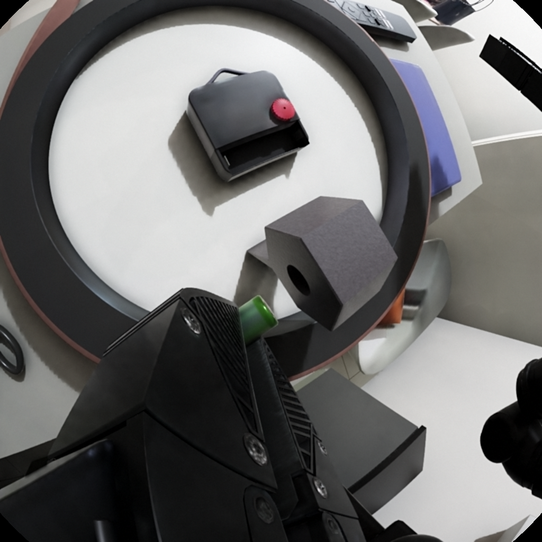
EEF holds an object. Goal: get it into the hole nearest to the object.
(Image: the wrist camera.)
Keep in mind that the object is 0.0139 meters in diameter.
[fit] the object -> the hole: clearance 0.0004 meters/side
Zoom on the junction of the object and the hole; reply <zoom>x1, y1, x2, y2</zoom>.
<zoom>210, 230, 340, 360</zoom>
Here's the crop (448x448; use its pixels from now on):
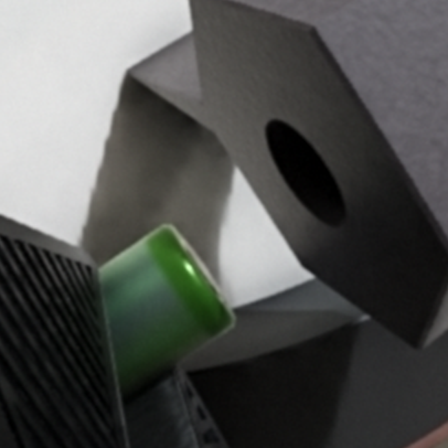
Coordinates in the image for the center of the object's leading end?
(205, 270)
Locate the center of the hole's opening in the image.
(304, 174)
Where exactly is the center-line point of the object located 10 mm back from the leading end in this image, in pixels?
(133, 319)
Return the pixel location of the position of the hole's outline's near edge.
(323, 160)
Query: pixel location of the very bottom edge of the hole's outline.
(341, 227)
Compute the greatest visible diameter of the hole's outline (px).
128
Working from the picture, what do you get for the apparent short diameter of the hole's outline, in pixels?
44
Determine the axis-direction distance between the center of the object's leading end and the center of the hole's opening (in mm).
15.3
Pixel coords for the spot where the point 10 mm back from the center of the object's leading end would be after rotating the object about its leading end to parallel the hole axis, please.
(132, 320)
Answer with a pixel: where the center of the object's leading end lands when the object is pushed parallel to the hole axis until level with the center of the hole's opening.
(310, 197)
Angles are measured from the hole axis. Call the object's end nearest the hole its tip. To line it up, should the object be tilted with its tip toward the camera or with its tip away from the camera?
Tilt it 14° with its tip away from the camera.
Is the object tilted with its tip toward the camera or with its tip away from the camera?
It's tilted 14° with its tip toward the camera.
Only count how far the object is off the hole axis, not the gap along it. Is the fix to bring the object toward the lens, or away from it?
Toward the lens, 3.0 mm.
